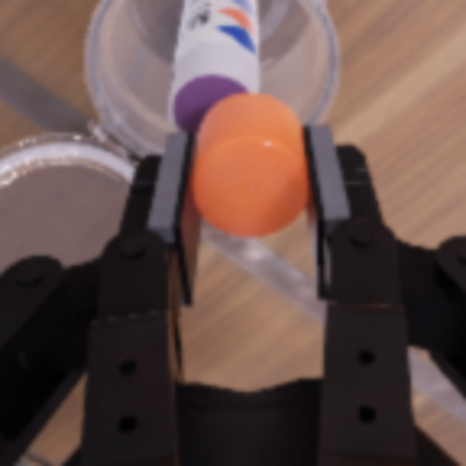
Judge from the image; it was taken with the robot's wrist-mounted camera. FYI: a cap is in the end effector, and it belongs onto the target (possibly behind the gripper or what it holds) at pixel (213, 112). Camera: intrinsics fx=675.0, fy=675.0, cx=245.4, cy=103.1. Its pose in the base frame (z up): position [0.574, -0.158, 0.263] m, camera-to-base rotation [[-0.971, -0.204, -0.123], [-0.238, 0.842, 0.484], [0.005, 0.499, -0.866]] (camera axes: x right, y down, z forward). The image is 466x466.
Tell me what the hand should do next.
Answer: Tilt the cap's rear end 6° farther from the camera, pivoting on its leading end. Move the cap 10 mm left. Then guide it straight on.
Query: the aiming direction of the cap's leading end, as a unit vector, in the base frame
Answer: [-0.04, 0.10, -0.99]
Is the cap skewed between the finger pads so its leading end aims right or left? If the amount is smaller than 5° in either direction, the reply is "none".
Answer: none
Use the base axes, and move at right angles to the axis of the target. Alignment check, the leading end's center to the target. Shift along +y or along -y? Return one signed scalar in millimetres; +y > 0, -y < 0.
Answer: 2
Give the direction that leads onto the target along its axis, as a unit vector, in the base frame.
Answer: [0.00, 0.00, -1.00]
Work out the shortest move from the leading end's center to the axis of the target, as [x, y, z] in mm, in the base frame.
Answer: [9.9, 2.0, 0.0]
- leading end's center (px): (250,140)
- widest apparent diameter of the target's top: 90 px
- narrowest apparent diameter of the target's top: 77 px
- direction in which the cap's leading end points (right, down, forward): [0.01, -0.41, 0.91]
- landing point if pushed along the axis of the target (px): (250,113)
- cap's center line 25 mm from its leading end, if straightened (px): (252,200)
